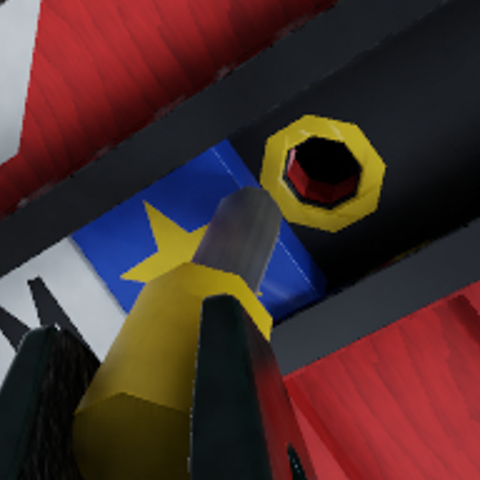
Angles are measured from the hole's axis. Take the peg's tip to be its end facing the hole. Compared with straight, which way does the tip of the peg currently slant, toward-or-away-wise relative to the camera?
Toward the camera

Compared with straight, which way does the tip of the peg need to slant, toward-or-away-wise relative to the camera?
Away from the camera

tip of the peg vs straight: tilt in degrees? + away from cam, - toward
-6°

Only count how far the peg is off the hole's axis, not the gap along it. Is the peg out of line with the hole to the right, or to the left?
left

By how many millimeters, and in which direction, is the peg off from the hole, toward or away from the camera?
4.7 mm away from the camera

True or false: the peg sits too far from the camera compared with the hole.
True
